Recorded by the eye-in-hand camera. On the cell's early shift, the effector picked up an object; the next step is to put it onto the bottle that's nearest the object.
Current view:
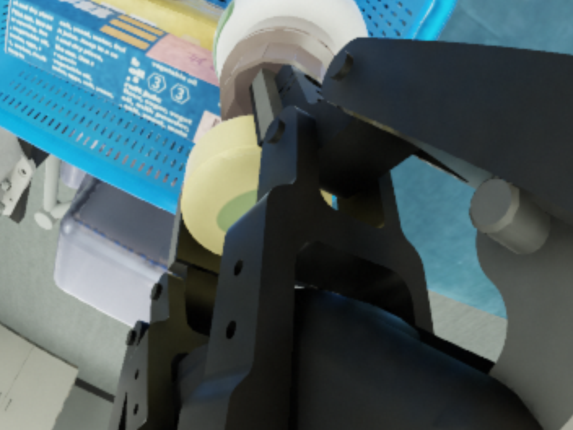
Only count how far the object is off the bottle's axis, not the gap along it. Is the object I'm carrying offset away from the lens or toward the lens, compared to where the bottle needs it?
It's offset away from the lens.
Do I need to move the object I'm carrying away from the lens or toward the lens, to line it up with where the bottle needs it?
I need to move it toward the lens.
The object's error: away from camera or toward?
Away from the camera.
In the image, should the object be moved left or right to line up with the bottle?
Right
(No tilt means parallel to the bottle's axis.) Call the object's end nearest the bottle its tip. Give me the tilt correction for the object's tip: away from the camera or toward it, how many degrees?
Toward the camera, 4°
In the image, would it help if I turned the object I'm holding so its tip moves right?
Yes
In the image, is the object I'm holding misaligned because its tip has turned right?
No
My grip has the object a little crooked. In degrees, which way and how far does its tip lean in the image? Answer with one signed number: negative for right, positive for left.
13°
